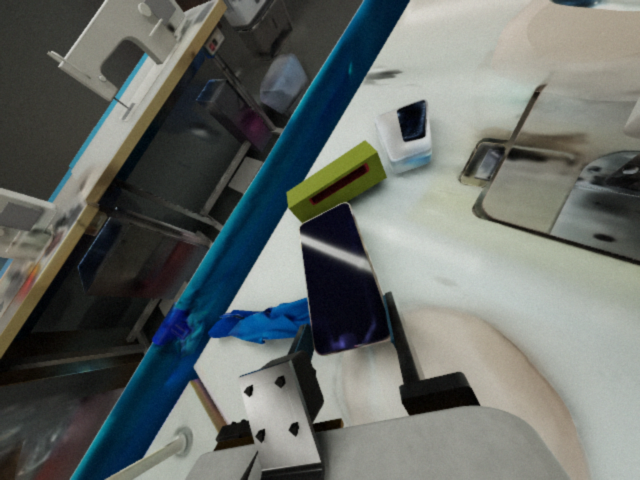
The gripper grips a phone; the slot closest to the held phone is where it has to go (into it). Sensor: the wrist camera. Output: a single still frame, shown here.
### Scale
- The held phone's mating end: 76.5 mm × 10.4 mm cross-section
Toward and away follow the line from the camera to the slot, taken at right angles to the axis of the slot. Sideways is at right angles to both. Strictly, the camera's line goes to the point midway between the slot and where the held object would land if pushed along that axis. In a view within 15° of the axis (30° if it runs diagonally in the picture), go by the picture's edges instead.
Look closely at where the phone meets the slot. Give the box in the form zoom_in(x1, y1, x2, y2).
zoom_in(180, 70, 510, 400)
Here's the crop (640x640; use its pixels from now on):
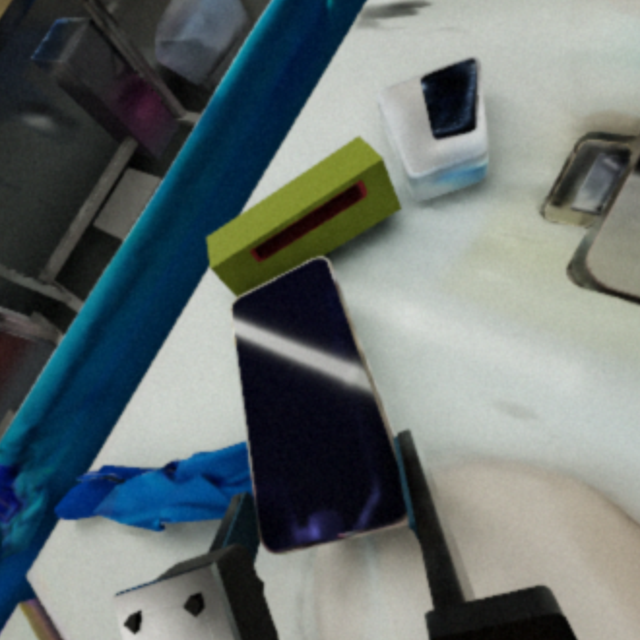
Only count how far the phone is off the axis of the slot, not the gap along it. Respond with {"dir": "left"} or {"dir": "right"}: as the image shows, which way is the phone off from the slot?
{"dir": "left"}
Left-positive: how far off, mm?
32 mm
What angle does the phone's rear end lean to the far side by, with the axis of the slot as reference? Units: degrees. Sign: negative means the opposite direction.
10
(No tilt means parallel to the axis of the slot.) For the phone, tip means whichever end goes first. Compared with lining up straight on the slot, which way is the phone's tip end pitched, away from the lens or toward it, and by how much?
Toward the lens, 10°
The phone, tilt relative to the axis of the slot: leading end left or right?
Right
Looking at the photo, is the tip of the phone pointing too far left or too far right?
It's pointing too far right.
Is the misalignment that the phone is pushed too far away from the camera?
Yes
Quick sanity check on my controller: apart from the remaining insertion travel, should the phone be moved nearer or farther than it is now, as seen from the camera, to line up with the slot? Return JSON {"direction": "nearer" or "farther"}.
{"direction": "nearer"}
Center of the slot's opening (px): (307, 223)
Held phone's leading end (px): (278, 280)
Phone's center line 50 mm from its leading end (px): (292, 341)
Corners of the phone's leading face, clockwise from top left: (233, 298), (319, 253), (325, 262), (241, 305)
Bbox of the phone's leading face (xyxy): [233, 253, 325, 305]
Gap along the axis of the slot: 15 mm
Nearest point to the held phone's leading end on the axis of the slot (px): (313, 235)
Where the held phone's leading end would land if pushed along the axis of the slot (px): (274, 268)
